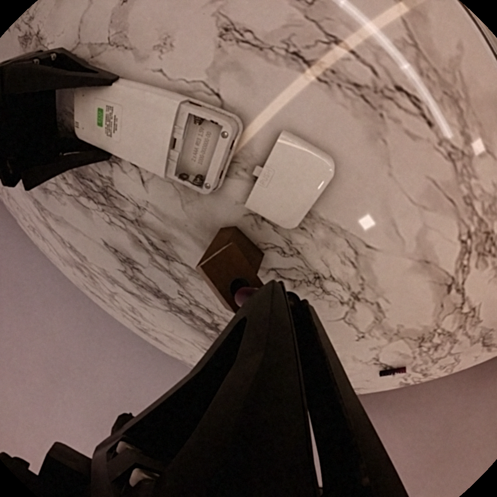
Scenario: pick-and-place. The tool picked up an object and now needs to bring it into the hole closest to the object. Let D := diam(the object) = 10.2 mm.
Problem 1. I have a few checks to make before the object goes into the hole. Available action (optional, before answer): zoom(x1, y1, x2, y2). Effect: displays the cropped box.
zoom(180, 250, 280, 350)
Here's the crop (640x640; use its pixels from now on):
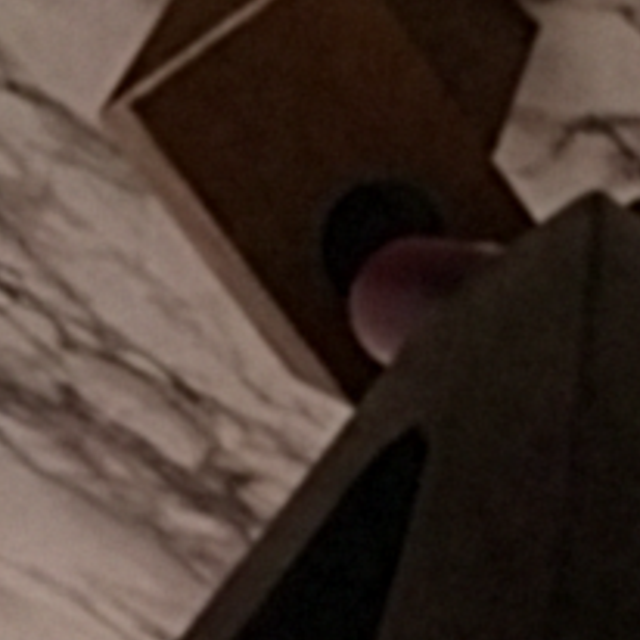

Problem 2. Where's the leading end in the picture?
(410, 302)

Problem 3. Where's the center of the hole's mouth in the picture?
(385, 245)

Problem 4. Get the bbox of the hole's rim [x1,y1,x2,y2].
[322, 180, 446, 310]

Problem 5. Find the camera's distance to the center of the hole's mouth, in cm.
12.8 cm

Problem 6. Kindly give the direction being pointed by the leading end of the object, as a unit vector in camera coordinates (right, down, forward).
[-0.35, 0.12, 0.93]

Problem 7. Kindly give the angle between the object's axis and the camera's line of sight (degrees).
20°

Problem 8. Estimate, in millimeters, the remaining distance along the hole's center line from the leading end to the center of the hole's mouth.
17 mm

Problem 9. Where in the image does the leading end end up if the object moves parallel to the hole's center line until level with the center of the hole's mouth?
(349, 287)

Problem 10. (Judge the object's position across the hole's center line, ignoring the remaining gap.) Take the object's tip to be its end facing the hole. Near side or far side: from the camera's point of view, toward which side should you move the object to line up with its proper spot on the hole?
Far side

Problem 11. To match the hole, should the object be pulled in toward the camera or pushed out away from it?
Pushed out

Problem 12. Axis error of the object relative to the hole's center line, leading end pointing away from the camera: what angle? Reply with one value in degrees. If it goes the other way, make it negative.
-1
